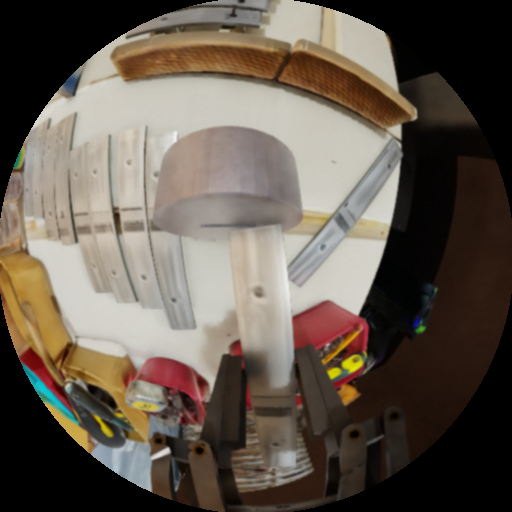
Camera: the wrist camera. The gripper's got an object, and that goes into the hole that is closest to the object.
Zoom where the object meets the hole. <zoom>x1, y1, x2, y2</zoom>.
<zoom>140, 200, 410, 470</zoom>
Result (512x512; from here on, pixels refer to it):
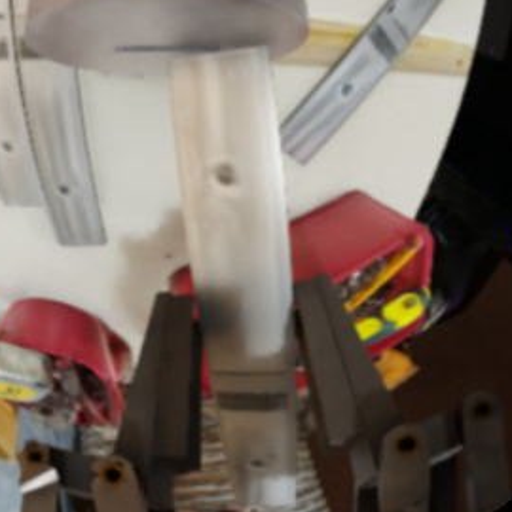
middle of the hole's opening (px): (166, 48)
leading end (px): (217, 54)
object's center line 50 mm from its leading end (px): (234, 211)
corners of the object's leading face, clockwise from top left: (165, 60), (268, 45), (269, 48), (170, 63)
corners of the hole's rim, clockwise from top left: (112, 46), (221, 45), (217, 51), (114, 52)
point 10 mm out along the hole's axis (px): (167, 78)
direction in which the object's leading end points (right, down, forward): [-0.11, -0.99, 0.07]
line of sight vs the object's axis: 77 deg
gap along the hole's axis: 2.9 mm
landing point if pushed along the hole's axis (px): (216, 45)
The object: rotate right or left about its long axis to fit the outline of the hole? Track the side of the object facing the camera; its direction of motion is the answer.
right
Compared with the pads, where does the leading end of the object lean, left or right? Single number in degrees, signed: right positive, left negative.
1
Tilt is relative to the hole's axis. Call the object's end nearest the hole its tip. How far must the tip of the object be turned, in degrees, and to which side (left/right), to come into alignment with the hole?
4 degrees, right
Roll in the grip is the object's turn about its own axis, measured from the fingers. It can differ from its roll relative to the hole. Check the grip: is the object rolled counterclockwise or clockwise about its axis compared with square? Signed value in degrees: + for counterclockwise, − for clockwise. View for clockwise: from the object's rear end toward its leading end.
10
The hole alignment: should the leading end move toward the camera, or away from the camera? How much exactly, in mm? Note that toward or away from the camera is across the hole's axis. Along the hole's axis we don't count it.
Can't tell exactly from this view: somewhere between 6.0 mm toward and 4.0 mm away. A closer look or another angle would help.
